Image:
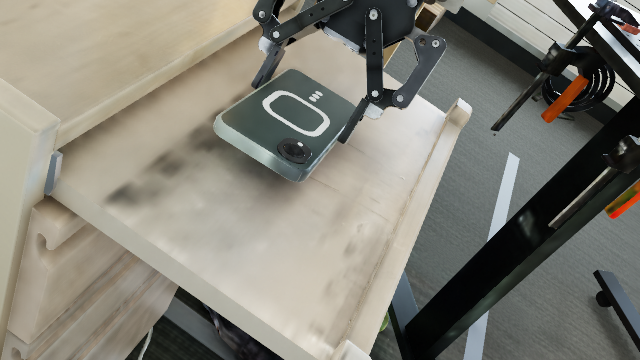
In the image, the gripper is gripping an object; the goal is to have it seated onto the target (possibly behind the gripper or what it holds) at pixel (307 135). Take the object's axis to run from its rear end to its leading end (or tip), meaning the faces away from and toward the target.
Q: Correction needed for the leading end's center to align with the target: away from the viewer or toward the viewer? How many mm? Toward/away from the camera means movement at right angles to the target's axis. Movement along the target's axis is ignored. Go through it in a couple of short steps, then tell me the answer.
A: Leading end at (292, 123), target at (307, 135)
Gap along the axis ≈ 15.1 mm
Pushed straight on, it lands at (284, 137)
Its miss has a component of 13.6 px toward the viewer
Scale that way ≈ 0.72 px/mm
Offset = 13.6 / 0.72 = 18.9 mm
=> Away, 18.9 mm
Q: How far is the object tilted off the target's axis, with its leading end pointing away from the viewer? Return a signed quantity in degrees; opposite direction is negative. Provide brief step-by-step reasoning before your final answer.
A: If it were straight, the object would be seen about 56° from end-on
It's seen about 63° from end-on
Its rear end leans 63 - 56 = 7° away from the viewer, so its leading end points toward the viewer
=> -7
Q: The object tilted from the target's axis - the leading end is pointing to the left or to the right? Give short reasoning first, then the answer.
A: Leading end at (292, 123)
10 mm back along its center line: (297, 113)
If it were straight, that would be at (297, 114)
The difference has a component of 0.6 px to the left
At about 1.31 px/mm, that's 0.6 / 1.31 = 0.5 mm
Its rear end leans asin(0.5 / 10) = 3° that way, so its leading end points to the right
=> Right
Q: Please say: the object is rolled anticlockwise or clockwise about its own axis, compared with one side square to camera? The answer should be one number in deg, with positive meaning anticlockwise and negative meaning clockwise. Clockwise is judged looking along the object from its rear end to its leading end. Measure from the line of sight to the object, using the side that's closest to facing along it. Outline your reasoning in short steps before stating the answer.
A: Across its leading end, its midline runs from (252, 98) to (332, 148)
Square to the camera, that would run from (249, 101) to (334, 144)
So it's rolled about 10° clockwise
=> -10
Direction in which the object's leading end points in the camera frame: [-0.42, 0.74, 0.52]
